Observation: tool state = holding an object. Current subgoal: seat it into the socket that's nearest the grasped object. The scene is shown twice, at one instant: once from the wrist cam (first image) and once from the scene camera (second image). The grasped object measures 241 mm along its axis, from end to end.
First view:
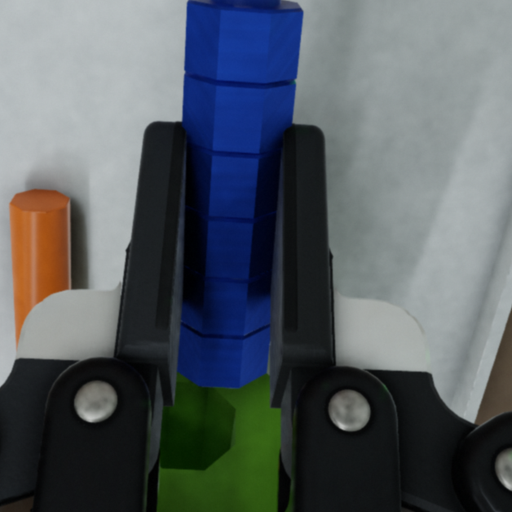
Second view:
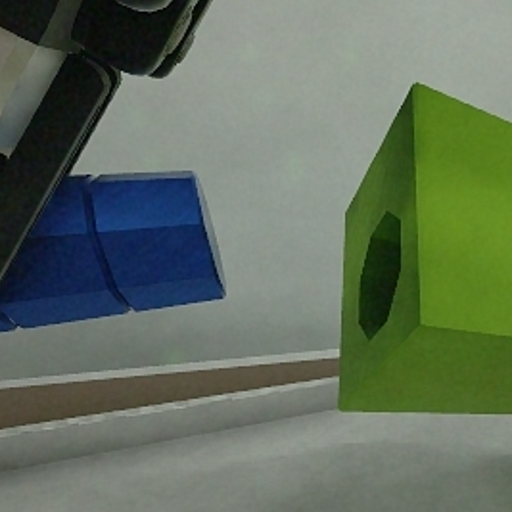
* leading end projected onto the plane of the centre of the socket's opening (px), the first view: x=212, y=425
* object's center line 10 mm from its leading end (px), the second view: x=114, y=244
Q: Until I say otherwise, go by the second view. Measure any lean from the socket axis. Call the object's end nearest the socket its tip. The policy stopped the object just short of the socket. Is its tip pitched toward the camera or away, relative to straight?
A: Its tip is pitched toward the camera.
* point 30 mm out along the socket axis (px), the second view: x=112, y=226
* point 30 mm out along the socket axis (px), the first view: x=192, y=325
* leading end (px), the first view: x=219, y=361
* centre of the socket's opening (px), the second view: x=378, y=274
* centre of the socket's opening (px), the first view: x=186, y=423
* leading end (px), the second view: x=211, y=234
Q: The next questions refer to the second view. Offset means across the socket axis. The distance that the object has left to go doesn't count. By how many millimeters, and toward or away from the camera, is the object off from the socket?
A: 4.9 mm away from the camera.
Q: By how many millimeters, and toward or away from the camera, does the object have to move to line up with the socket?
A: 4.9 mm toward the camera.
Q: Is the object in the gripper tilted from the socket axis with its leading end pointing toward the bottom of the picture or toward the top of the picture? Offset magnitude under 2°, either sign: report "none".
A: up
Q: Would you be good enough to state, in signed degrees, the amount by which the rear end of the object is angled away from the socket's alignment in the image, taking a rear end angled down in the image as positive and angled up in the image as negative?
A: +20°
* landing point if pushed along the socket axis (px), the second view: x=371, y=265
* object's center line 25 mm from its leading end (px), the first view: x=229, y=228
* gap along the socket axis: 20.7 mm
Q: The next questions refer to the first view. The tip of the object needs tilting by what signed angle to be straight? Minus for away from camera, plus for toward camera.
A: -20°
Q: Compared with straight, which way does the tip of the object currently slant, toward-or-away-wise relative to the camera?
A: Toward the camera
